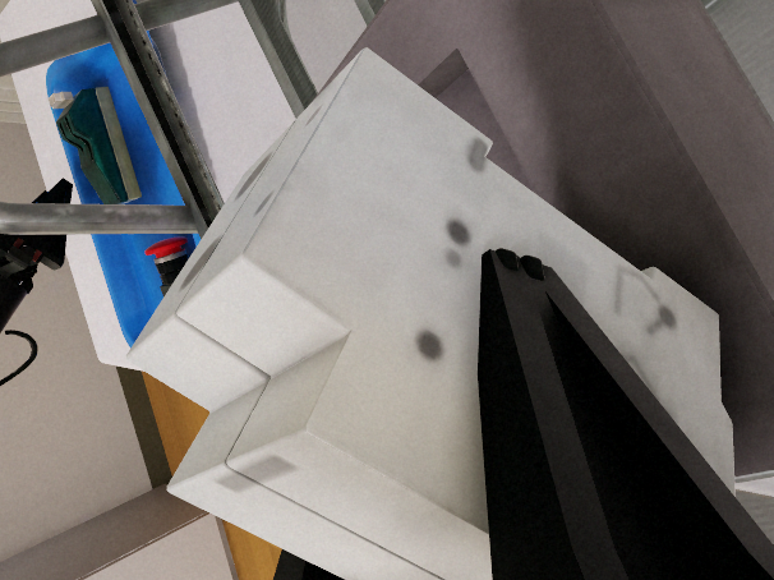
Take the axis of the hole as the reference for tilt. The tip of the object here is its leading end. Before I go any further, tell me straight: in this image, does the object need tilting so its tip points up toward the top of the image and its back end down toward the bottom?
No

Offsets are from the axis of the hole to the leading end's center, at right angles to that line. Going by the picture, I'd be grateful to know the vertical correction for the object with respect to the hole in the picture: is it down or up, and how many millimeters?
Down, 2 mm

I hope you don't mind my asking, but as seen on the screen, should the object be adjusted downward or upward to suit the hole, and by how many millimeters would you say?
Downward, 2 mm

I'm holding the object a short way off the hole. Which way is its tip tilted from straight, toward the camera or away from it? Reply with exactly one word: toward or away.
away

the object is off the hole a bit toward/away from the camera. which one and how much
toward, 25 mm

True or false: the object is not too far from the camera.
True
